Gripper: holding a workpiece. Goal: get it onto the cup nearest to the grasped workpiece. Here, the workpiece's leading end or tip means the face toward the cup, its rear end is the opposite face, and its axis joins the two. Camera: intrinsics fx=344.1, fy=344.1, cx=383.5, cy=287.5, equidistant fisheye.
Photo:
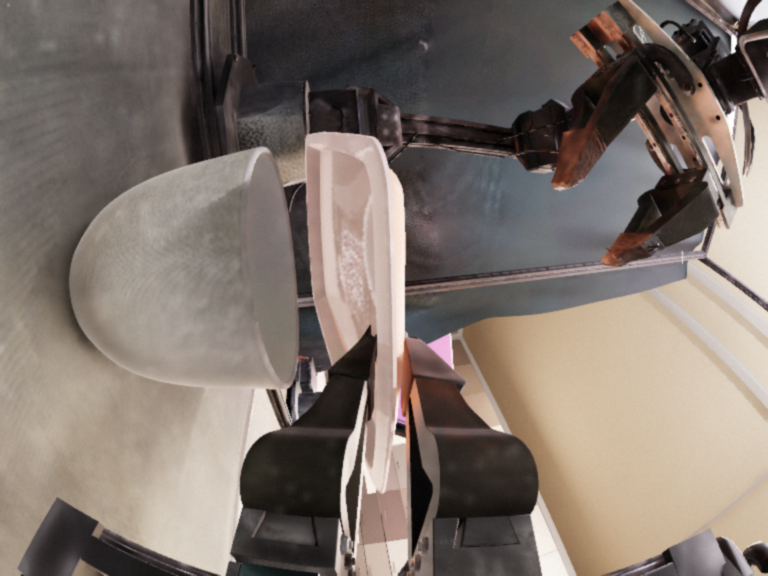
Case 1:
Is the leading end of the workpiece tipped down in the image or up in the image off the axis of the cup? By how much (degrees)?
0.0°
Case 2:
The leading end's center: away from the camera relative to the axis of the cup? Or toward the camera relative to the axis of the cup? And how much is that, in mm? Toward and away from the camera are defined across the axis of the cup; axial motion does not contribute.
Unclear from this view: probably between 14.0 mm away and 27.0 mm away. A closer look or another angle would help.
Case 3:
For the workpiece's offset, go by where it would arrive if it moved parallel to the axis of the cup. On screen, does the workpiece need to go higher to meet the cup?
Yes
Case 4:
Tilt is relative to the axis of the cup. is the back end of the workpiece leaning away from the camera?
yes
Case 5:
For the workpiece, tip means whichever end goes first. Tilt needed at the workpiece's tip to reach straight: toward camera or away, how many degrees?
Away, 9.9°
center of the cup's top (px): [279, 266]
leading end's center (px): [324, 266]
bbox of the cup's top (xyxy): [245, 146, 299, 389]
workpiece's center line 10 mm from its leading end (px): [341, 264]
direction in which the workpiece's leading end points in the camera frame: [-0.95, 0.11, -0.28]
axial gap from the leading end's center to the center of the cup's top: 22.2 mm
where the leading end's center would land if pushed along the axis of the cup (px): [286, 270]
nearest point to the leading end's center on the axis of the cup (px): [321, 262]
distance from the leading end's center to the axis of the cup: 20.1 mm
